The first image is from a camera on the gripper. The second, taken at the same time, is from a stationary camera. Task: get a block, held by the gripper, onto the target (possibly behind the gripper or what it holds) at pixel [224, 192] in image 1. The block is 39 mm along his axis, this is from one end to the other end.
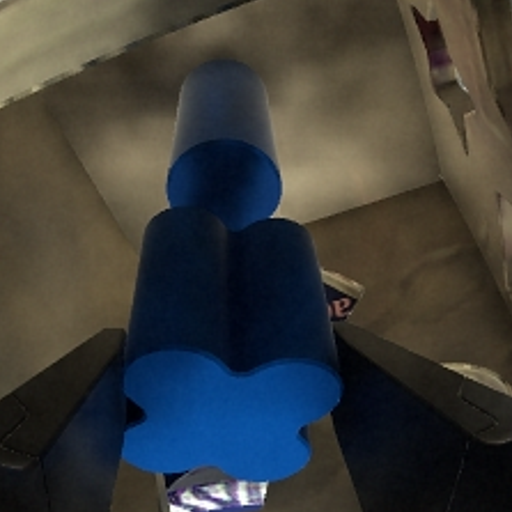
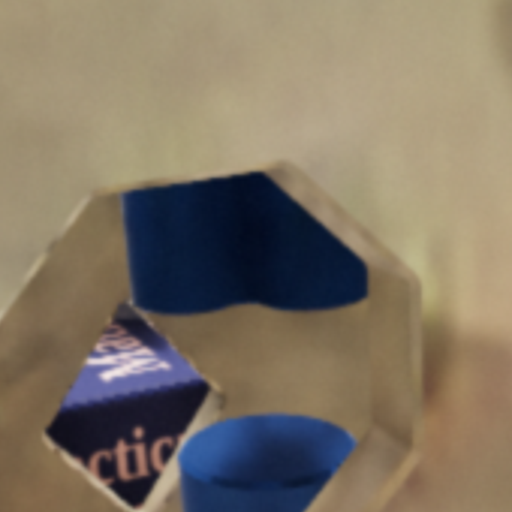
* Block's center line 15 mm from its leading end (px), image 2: [251, 185]
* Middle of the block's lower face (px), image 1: [222, 279]
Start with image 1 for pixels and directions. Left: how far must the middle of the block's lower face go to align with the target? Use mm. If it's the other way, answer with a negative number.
-0.3
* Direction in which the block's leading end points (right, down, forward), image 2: [0.11, 0.94, 0.33]
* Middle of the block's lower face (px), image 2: [258, 278]
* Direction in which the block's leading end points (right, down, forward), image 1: [0.09, -0.58, 0.81]
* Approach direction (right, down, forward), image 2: [0.09, 0.94, 0.32]
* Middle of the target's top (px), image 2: [267, 445]
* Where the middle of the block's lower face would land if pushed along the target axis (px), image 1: [223, 212]
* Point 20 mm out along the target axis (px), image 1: [224, 241]
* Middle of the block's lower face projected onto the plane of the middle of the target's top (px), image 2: [267, 431]
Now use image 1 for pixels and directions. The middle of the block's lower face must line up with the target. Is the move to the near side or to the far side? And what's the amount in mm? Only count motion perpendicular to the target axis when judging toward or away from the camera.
Near side, 5.9 mm
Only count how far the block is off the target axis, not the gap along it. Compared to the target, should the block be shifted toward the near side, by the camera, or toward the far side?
Toward the near side, 5.9 mm.
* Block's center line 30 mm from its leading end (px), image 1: [223, 384]
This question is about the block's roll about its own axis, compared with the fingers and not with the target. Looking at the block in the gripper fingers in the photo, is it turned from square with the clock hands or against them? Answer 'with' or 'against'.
with
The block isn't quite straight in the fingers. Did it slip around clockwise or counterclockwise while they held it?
It slipped around clockwise, 8 degrees.
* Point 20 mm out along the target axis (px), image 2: [260, 326]
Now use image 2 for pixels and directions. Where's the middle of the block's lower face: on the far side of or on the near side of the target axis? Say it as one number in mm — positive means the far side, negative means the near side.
5.9
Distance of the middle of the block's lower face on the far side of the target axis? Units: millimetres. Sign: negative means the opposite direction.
5.9
